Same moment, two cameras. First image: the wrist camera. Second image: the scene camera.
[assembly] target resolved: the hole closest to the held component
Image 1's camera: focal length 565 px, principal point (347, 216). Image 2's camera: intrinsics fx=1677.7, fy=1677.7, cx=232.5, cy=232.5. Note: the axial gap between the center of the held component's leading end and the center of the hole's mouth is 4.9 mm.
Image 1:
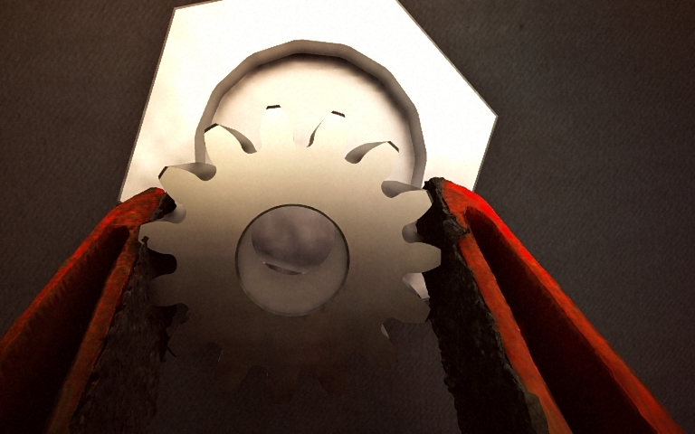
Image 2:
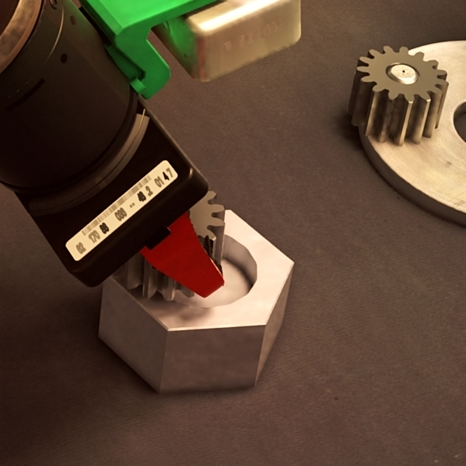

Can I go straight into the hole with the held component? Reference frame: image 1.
Not yet. Tilt the held component's upper end 3° toward the top of the picture, pivoting on its lower end. Shift the held component 4 mm right and 14 mm toward the top of the picture. Then slide it straight in.
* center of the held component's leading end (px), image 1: (293, 233)
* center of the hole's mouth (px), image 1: (312, 157)
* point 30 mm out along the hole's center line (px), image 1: (316, 149)
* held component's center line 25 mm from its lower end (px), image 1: (292, 260)
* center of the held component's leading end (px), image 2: (165, 260)
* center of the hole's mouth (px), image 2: (200, 266)
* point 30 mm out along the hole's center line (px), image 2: (209, 207)
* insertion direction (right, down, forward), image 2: [-0.12, 0.74, 0.66]
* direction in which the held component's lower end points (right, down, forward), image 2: [-0.08, 0.72, 0.69]
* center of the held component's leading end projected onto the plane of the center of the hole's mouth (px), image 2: (163, 270)
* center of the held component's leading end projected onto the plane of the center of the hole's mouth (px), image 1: (293, 231)

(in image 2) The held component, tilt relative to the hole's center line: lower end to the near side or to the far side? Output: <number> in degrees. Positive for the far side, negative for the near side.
2

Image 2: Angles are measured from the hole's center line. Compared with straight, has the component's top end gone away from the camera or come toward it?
Toward

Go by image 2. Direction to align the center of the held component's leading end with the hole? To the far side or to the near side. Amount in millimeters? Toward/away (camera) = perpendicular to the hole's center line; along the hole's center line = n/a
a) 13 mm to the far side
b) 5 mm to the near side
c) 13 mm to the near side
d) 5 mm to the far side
d

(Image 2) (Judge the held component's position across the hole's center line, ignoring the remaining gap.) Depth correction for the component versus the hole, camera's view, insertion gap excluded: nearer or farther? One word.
farther
